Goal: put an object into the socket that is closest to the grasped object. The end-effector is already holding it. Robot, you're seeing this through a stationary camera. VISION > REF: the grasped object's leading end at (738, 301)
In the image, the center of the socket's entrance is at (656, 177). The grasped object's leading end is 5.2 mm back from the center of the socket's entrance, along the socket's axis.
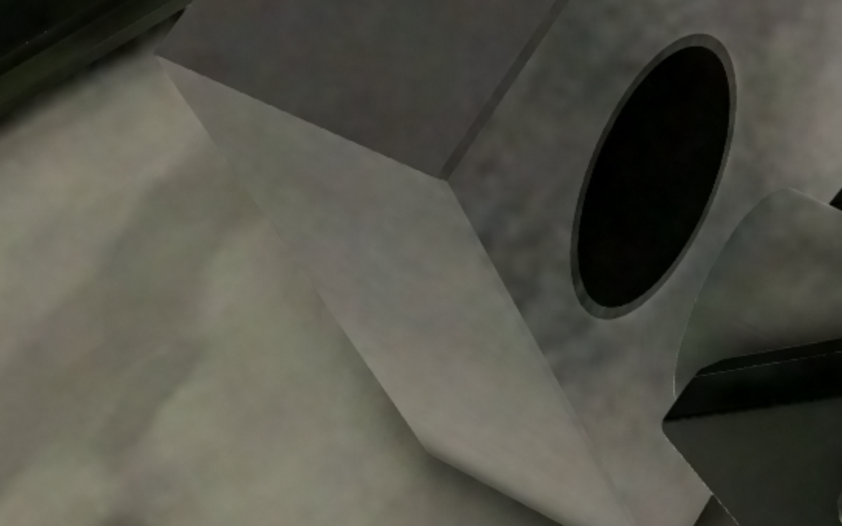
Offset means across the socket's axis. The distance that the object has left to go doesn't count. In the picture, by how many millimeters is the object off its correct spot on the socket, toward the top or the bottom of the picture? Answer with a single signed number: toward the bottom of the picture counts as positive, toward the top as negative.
+7.2 mm

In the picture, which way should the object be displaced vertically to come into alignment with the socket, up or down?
Up

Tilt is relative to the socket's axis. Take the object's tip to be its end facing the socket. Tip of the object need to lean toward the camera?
No

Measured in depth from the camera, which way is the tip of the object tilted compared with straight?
Toward the camera

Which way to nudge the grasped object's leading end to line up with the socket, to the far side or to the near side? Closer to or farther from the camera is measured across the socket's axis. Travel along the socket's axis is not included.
Near side

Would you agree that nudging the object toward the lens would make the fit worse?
No

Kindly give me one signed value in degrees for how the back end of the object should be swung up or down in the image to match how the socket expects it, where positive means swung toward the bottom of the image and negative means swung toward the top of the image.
-2°

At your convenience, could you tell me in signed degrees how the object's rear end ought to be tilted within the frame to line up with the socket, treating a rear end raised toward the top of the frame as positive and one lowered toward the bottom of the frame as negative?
+2°

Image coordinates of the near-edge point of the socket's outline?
(600, 151)

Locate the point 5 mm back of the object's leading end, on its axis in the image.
(788, 325)

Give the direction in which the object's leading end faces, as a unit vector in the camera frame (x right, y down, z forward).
[-0.76, -0.35, 0.54]

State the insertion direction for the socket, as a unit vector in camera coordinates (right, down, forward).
[-0.74, -0.30, 0.60]

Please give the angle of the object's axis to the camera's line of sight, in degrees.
72

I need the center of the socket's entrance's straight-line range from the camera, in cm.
19.7 cm

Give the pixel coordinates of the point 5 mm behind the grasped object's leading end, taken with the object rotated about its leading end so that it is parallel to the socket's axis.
(787, 322)

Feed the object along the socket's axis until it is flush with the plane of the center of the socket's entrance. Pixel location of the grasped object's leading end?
(688, 279)
